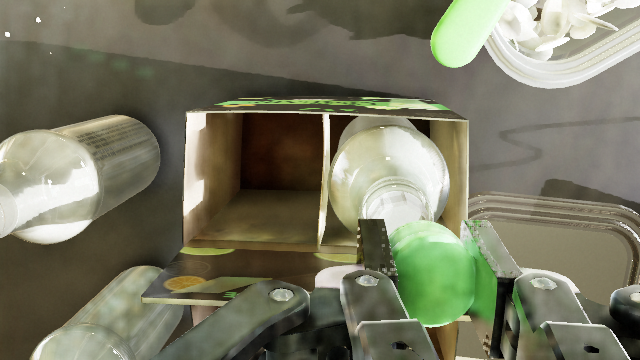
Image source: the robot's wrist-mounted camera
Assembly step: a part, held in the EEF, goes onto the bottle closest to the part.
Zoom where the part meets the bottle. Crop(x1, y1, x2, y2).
crop(350, 170, 530, 350)
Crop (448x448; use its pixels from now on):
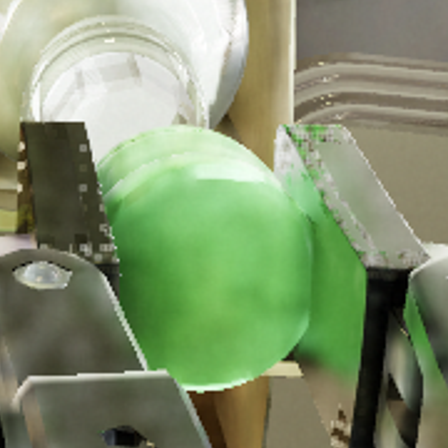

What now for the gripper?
Tilt the part's rear end 4 degrees to the left, pivoting on its leading end. Shift the part 0.0034 m to the left and 0.0072 m nearer to the camera. Then slide it straight on.

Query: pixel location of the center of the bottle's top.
(124, 155)

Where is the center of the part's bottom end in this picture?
(175, 229)

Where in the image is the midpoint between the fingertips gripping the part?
(171, 196)

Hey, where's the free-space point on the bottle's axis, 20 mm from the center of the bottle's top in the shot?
(137, 210)

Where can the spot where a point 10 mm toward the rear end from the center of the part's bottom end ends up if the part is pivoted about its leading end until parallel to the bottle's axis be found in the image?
(185, 261)

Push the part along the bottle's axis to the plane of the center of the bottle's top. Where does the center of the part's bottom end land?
(167, 203)
